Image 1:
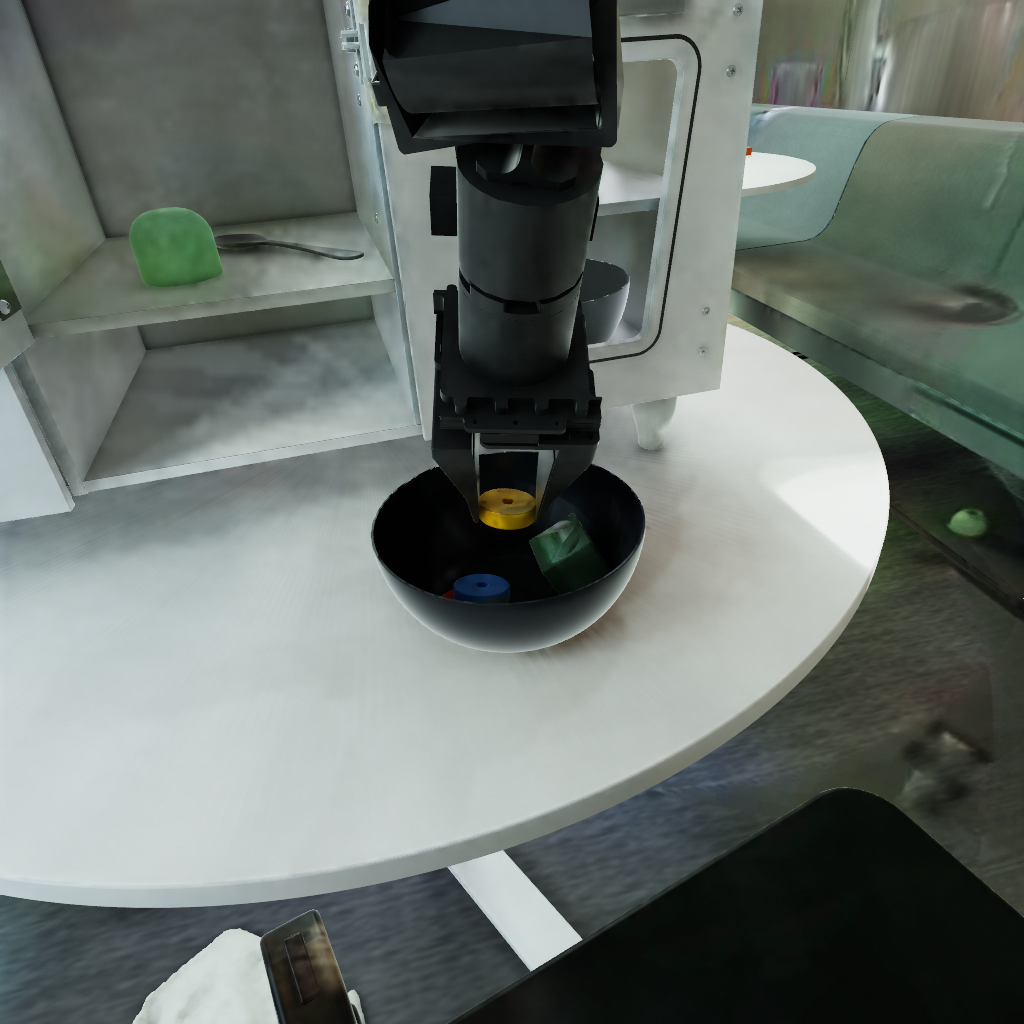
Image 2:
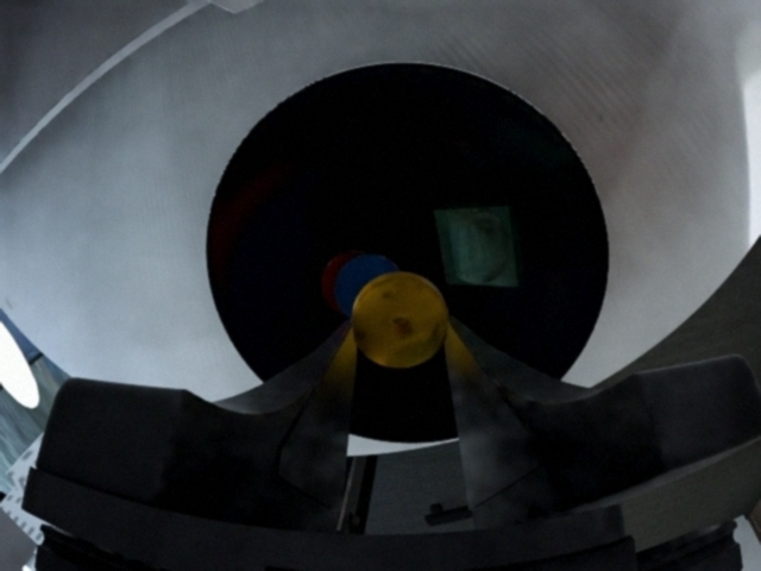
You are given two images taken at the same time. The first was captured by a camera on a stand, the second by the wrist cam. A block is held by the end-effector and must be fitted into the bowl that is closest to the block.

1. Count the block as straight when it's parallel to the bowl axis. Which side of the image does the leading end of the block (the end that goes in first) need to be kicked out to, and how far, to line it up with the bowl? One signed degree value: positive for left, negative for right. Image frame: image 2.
-6.2°
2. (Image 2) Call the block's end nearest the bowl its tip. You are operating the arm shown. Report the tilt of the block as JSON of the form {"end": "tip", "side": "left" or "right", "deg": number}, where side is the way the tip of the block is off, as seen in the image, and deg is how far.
{"end": "tip", "side": "left", "deg": 6.2}
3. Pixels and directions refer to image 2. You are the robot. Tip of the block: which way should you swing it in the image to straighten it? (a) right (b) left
a
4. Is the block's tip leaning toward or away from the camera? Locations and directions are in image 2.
It's leaning away from the camera.
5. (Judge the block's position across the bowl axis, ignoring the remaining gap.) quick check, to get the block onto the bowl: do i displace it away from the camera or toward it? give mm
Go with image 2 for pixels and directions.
toward the camera, 8.3 mm
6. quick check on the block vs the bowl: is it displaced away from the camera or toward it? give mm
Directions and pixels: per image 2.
away from the camera, 8.3 mm
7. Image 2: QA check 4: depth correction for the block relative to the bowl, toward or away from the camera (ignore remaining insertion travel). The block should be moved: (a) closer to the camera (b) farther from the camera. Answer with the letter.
a
